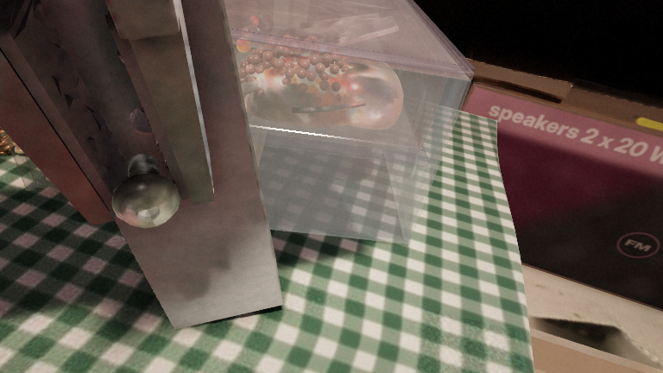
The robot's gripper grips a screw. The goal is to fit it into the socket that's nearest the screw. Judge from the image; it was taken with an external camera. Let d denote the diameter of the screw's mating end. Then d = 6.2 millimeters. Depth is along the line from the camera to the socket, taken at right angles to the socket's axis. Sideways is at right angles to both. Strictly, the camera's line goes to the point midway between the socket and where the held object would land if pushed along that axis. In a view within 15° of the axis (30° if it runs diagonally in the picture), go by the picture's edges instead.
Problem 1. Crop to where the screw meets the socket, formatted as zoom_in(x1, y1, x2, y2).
zoom_in(70, 90, 220, 240)
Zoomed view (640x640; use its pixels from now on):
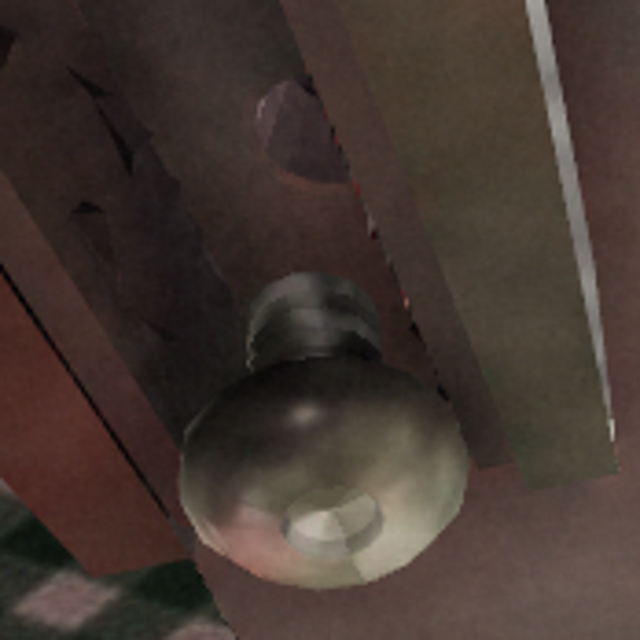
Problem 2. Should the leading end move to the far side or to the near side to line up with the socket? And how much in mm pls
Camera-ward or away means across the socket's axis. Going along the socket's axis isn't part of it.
Near side, 3 mm
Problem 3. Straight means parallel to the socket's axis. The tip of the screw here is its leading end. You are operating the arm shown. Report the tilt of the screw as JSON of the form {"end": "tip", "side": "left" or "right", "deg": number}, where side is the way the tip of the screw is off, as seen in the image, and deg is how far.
{"end": "tip", "side": "left", "deg": 10}
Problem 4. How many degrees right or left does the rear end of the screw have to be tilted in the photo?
10° left.
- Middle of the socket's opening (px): (322, 130)
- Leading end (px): (313, 322)
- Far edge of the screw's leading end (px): (301, 371)
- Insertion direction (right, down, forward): [-0.23, -0.60, 0.76]
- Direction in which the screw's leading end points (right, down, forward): [-0.40, -0.59, 0.70]
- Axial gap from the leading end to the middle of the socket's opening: 15 mm
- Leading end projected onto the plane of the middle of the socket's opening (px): (349, 179)
